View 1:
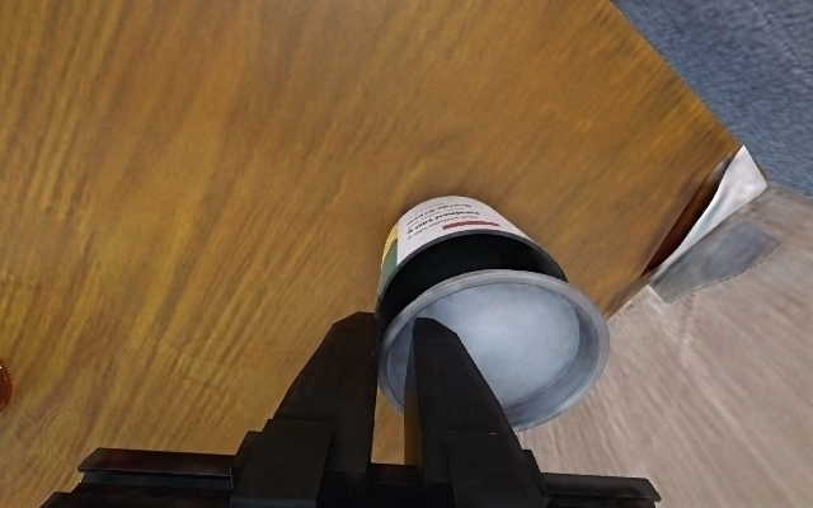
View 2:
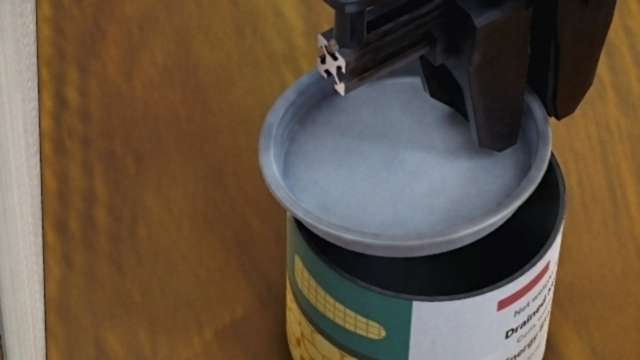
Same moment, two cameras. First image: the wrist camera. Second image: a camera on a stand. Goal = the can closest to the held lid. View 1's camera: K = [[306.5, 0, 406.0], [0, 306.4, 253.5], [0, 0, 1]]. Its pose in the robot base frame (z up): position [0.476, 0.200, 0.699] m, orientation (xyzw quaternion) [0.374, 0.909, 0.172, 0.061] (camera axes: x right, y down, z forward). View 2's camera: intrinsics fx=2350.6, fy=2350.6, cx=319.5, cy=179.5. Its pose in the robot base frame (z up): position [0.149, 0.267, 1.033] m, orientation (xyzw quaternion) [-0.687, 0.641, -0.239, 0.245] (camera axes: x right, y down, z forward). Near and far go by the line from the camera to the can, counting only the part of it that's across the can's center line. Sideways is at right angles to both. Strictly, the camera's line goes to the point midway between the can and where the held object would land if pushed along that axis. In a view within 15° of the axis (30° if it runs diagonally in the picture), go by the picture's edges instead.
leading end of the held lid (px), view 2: (406, 165)
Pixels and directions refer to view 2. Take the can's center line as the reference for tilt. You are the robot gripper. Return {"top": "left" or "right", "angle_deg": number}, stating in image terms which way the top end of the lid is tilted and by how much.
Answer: {"top": "left", "angle_deg": 5}
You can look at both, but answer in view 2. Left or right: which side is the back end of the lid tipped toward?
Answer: Left
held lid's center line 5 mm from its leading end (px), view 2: (405, 149)
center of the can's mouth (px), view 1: (472, 323)
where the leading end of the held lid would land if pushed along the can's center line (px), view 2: (404, 183)
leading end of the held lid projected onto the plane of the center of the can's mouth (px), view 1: (478, 336)
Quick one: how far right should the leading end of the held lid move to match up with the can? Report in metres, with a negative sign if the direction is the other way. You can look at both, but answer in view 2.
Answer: +0.0052
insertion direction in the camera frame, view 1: [-0.02, -0.36, 0.93]
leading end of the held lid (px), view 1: (483, 348)
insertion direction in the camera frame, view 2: [-0.01, 0.64, 0.77]
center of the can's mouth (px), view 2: (426, 190)
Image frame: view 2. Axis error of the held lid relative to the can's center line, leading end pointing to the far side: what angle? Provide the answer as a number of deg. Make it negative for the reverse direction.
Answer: -5
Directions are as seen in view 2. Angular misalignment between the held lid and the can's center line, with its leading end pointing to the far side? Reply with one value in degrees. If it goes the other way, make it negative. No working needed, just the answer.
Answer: -5
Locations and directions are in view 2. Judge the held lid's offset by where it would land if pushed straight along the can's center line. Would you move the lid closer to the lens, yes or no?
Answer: Yes
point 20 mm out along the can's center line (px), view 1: (489, 366)
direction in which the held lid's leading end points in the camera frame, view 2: [0.07, 0.71, 0.70]
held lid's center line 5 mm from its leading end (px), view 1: (487, 361)
